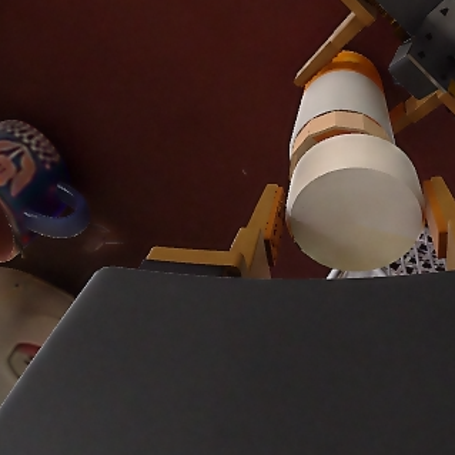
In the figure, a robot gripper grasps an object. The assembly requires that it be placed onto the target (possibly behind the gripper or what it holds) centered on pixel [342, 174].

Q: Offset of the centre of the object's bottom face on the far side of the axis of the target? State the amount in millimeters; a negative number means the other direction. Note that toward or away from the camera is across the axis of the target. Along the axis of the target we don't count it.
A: -3.5
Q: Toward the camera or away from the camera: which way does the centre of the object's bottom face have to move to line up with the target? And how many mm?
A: Away, 3.5 mm
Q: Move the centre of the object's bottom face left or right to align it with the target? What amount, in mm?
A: Left, 5.2 mm
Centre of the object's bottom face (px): (354, 190)
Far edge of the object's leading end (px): (355, 239)
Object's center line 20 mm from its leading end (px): (355, 218)
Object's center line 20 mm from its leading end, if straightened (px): (355, 218)
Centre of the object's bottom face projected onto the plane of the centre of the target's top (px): (354, 167)
